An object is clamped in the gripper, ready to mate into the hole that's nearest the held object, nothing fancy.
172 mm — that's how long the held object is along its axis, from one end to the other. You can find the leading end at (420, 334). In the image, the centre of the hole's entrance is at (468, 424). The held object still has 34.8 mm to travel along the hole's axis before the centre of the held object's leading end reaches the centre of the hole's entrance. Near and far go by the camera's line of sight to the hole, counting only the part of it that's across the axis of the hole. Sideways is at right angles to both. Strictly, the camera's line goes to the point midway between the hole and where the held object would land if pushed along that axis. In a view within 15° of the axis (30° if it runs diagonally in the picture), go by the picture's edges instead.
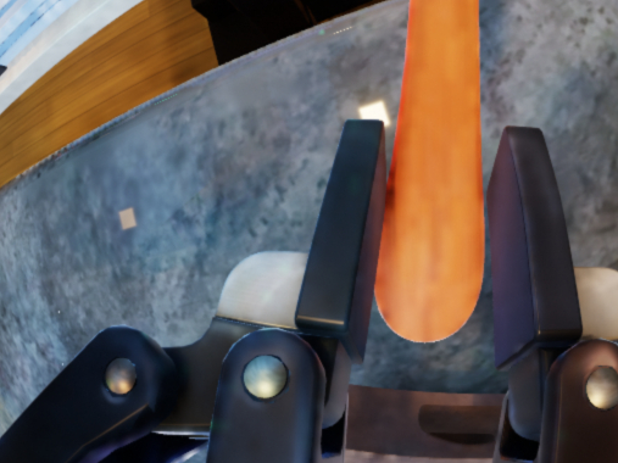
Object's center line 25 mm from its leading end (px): (432, 245)
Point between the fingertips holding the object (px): (441, 157)
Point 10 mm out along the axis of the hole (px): (475, 411)
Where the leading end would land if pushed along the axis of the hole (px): (407, 396)
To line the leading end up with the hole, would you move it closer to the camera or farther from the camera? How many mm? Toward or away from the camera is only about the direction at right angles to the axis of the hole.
3.7 mm closer
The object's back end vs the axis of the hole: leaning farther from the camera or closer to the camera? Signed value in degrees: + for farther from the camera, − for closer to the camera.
13
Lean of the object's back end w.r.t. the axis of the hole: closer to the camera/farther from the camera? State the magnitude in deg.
13 deg farther
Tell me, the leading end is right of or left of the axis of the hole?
Left
